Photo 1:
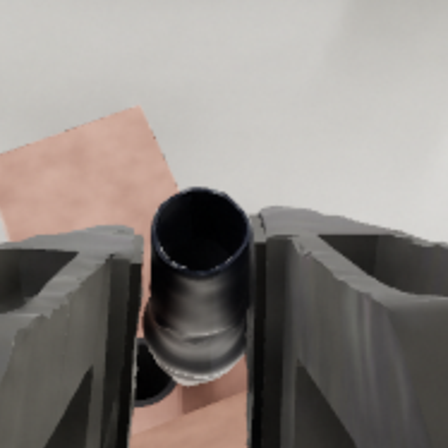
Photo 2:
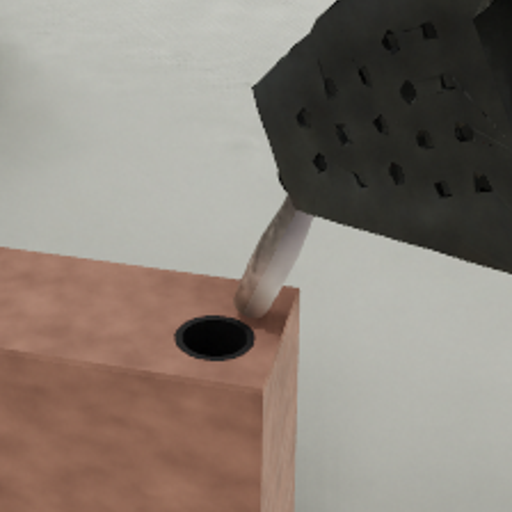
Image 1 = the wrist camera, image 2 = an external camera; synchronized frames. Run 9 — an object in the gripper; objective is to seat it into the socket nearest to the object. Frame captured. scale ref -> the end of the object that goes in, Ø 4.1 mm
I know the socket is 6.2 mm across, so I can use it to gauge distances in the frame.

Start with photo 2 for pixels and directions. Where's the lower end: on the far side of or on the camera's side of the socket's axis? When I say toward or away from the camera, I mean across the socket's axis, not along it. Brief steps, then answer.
Photo 2: lower end at [247, 310], socket at [214, 337]
Photo 1: lower end at [188, 370], socket at [140, 371]
Let g be the gap along the axis, d the offset away from photo 2's camera, and s the offset to the right in photo 2
s ≈ 3.1 mm
In photo 2 it looks 2.6 mm out along the axis: 0.82 g + 0.58 d - 0.01 s = 2.6
In photo 1 it looks 4.4 mm across the axis (right is positive): 0.94 d + 0.33 s = 4.4
Solving: g = 0.7 mm, d = 3.6 mm
=> far side
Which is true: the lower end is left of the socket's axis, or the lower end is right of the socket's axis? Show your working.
Lower end at [247, 310], socket at [214, 337]
Gap along the axis ≈ 0.8 mm
Pushed straight in, it lands at [247, 317]
Its miss has a component of 32.6 px right
Scale that way ≈ 10.42 px/mm
Offset = 32.6 / 10.42 = 3.1 mm
=> right
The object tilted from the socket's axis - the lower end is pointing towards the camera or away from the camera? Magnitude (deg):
4 deg away
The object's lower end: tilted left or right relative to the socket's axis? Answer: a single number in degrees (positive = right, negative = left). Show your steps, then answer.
Lower end at [247, 310]
10 mm back along its center line: [283, 232]
If it were straight, that would be at [248, 223]
The difference has a component of 34.8 px right
At about 10.69 px/mm, that's 34.8 / 10.69 = 3.3 mm
Its top leans asin(3.3 / 10) = 19° that way, so its lower end points left
=> -19
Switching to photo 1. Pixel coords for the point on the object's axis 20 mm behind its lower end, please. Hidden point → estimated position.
[190, 310]
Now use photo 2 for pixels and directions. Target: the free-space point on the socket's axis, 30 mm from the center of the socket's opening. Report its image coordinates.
[215, 57]
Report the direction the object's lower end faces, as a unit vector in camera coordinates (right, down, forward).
[-0.27, 0.79, 0.55]
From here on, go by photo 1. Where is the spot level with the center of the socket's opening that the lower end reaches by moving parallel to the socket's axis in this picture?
[189, 374]
